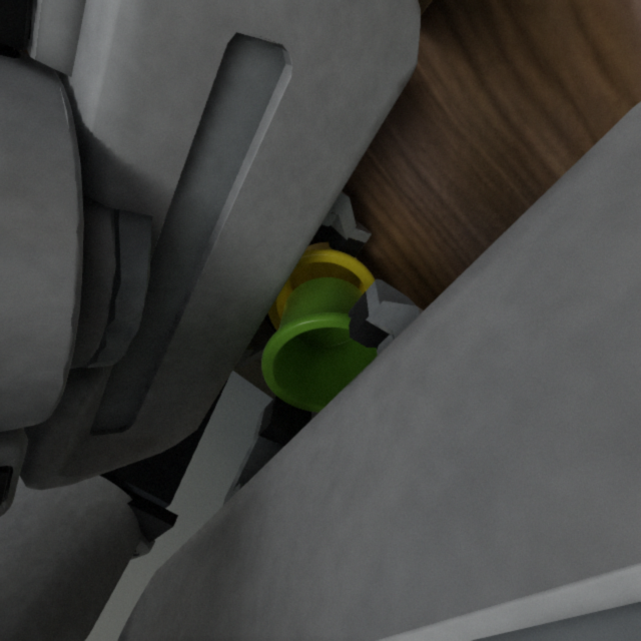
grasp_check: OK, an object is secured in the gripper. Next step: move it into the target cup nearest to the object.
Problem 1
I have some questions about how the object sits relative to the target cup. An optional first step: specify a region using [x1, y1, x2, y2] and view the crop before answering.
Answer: [230, 190, 430, 390]
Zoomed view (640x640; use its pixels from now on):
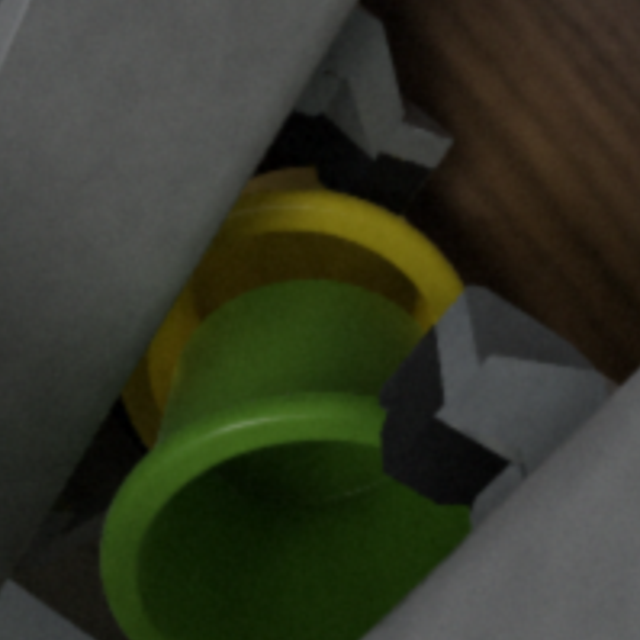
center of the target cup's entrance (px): (296, 374)
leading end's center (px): (307, 397)
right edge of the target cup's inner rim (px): (445, 386)
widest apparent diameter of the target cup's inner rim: 297 px
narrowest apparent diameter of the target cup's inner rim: 265 px
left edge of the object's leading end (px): (171, 391)
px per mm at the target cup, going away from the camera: 6.0
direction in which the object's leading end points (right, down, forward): [-0.01, -0.60, 0.80]
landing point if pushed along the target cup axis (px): (309, 381)
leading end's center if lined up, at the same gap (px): (294, 390)
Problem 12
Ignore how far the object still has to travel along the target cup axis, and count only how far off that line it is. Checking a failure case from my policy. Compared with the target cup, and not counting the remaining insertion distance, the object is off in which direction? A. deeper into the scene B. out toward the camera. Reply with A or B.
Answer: A
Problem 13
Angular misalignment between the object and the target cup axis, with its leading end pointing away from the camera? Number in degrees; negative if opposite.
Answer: -7
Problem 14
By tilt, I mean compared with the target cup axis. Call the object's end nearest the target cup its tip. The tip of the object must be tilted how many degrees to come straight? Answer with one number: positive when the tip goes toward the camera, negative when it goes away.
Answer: -7°
